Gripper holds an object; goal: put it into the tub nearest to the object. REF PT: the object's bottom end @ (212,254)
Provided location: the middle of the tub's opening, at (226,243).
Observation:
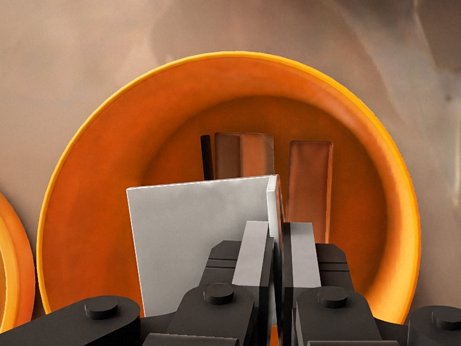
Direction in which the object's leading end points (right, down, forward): [0.01, 0.00, 1.00]
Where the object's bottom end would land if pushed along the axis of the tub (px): (224,247)
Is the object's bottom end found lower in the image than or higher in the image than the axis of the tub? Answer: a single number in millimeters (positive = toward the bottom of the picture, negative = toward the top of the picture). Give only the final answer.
1.0
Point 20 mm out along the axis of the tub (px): (213,252)
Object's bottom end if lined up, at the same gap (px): (214,251)
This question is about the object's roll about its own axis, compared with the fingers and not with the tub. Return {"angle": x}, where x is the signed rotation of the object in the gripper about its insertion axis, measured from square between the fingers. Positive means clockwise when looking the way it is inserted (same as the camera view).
{"angle": -8.5}
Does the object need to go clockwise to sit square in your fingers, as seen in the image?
Yes
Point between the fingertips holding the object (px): (277,273)
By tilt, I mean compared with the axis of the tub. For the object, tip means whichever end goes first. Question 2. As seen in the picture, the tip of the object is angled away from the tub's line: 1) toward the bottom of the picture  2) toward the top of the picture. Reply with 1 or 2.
2
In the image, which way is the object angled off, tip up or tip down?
Tip up
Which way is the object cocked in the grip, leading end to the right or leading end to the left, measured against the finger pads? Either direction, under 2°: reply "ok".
ok
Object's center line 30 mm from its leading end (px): (194,281)
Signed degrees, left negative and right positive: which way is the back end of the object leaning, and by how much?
+4.1°
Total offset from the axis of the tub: 1.2 mm
